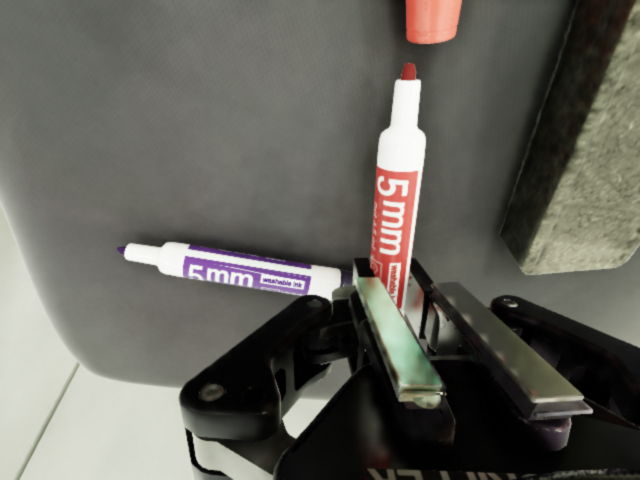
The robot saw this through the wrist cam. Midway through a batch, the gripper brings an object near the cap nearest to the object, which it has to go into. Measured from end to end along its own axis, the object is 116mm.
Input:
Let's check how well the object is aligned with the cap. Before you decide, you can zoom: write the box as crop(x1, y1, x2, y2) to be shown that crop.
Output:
crop(310, 20, 460, 170)
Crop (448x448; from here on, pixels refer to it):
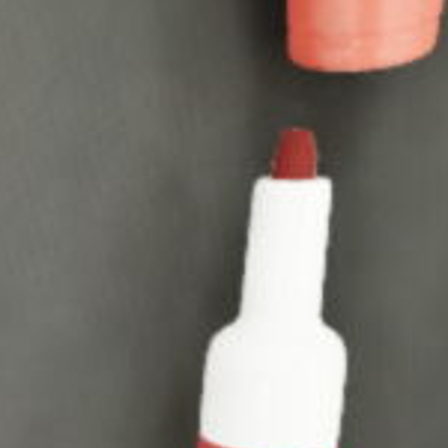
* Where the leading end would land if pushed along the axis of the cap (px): [300, 67]
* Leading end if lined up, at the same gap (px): [355, 114]
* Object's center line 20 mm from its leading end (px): [280, 312]
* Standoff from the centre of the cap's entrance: 6.3 mm
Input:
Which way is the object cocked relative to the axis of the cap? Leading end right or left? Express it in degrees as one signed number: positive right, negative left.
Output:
2.9
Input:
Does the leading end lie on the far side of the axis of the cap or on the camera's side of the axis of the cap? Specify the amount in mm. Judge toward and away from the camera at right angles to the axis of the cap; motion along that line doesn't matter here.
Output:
4.4 mm to the camera's side
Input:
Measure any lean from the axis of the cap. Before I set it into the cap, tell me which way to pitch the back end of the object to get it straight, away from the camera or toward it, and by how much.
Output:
Away from the camera by 14.3°
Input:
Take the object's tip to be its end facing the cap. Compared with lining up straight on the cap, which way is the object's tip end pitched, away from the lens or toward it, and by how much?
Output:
Away from the lens, 14.3°
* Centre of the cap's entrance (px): [360, 52]
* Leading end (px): [297, 129]
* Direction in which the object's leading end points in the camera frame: [-0.01, -0.88, -0.48]
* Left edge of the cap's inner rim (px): [297, 57]
